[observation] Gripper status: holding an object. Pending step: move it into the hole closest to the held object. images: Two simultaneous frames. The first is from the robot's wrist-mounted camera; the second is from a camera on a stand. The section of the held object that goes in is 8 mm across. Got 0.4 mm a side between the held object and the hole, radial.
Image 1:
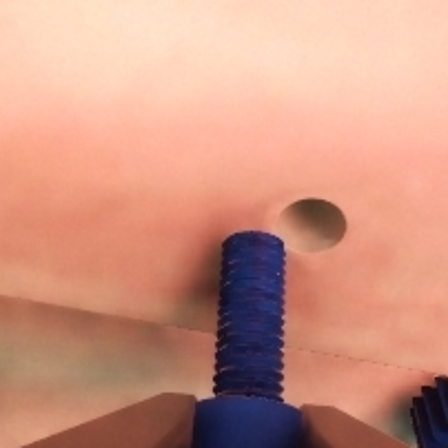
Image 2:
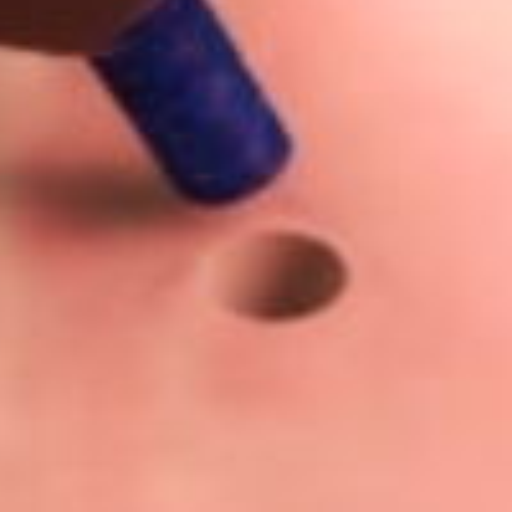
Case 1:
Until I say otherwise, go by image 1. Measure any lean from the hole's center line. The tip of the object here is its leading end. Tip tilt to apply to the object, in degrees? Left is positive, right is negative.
+3.9°
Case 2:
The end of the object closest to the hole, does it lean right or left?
It leans right.
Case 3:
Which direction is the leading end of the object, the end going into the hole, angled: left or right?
right
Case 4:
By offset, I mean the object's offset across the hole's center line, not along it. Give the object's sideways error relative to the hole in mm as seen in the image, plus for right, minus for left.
-7.4 mm
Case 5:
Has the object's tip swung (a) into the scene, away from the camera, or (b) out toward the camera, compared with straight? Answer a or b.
b
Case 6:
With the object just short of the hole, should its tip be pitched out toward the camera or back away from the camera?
Back away from the camera
